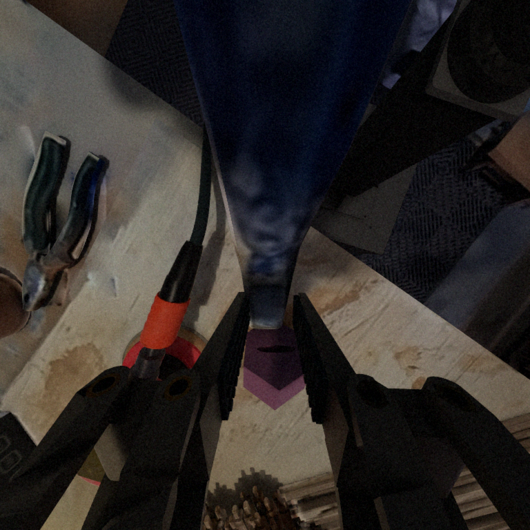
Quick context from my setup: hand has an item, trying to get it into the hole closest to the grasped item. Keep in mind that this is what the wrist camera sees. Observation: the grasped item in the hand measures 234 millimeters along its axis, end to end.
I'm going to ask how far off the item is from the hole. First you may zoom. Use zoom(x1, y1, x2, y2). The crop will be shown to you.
zoom(190, 210, 350, 370)
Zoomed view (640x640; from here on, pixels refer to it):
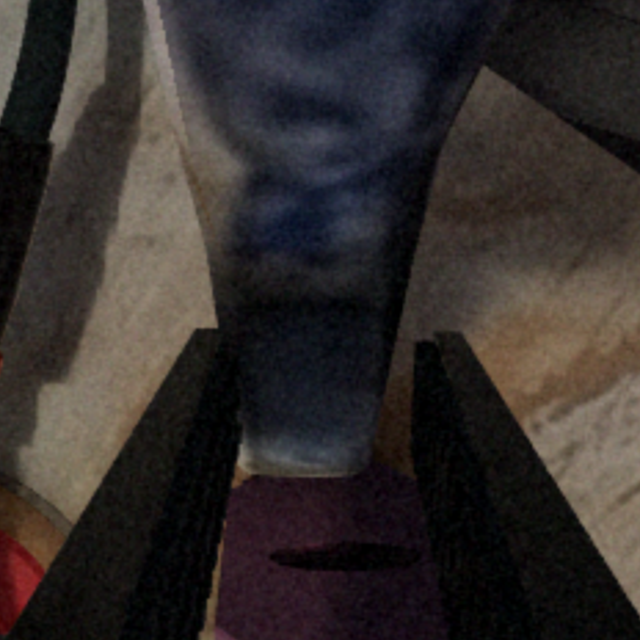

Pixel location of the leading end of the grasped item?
(302, 474)

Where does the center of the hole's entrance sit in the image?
(347, 556)

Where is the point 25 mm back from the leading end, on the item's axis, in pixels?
(307, 429)

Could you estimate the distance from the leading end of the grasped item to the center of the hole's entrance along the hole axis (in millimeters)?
9.0

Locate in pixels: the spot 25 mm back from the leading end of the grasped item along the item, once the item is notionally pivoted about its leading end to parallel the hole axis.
(311, 390)

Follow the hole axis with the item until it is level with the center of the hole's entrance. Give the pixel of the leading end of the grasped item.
(299, 501)

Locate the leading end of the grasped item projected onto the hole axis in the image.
(351, 529)

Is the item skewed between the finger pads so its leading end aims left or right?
left

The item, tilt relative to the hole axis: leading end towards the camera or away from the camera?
away

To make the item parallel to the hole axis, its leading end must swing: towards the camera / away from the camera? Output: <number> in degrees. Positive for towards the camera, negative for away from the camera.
20

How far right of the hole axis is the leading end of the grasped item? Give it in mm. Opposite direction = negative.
-11.6

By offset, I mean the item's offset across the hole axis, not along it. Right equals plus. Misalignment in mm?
-11.6 mm

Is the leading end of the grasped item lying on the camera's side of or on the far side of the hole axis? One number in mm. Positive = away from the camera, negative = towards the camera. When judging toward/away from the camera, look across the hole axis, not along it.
10.8

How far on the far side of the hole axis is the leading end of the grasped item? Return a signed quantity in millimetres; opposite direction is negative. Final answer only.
10.8
